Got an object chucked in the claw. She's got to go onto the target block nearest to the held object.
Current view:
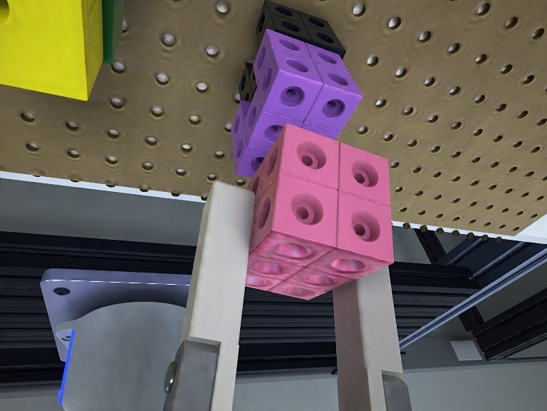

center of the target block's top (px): (294, 138)

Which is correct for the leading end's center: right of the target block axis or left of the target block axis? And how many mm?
1.7 mm left
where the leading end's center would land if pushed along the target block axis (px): (291, 139)

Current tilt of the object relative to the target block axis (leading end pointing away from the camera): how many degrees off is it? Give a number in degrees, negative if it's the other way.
-8

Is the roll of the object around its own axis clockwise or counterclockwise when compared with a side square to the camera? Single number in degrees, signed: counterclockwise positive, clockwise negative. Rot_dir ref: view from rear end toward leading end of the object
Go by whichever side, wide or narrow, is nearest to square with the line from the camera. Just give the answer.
-22
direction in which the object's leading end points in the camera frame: [0.12, -0.87, 0.49]
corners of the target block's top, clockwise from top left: (278, 68), (364, 96), (306, 188), (234, 175)
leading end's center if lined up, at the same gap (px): (307, 181)
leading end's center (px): (303, 182)
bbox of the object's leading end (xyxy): [238, 121, 388, 221]
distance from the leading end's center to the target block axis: 1.7 mm
